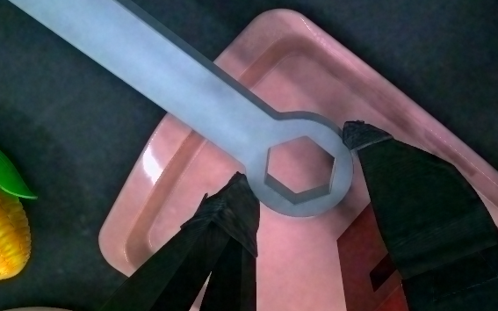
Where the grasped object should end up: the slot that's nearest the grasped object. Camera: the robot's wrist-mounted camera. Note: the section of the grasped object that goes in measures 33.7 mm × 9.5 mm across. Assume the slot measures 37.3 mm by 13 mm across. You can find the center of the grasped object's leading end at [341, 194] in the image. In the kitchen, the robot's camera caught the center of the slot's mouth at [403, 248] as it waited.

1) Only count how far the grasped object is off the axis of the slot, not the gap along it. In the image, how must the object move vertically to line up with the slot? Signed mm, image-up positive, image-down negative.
-2.2 mm

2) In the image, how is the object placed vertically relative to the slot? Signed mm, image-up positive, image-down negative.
+2.2 mm

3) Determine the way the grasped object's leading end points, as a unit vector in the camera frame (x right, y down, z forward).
[0.77, 0.58, 0.25]

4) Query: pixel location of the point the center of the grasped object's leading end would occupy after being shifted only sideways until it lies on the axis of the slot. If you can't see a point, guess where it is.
[340, 201]

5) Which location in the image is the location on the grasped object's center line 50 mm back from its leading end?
[227, 111]

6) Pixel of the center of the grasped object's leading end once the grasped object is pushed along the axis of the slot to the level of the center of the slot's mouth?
[402, 240]

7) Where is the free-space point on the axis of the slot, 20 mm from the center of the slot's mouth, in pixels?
[363, 218]

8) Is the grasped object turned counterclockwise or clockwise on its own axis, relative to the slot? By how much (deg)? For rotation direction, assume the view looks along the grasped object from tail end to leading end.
clockwise, 6.2 deg

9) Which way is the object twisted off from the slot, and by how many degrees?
Clockwise, 6.2°

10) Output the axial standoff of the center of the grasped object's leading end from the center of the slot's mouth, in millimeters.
30.7 mm

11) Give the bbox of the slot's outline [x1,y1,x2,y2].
[369, 204, 443, 293]

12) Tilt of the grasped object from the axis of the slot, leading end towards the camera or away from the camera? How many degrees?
away, 0.9 deg

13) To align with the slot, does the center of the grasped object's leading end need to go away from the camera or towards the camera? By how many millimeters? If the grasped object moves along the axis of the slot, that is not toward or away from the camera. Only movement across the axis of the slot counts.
towards, 4.3 mm

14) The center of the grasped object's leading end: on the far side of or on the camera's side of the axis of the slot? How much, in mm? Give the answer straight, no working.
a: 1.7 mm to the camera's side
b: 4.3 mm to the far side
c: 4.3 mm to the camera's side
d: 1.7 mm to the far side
b
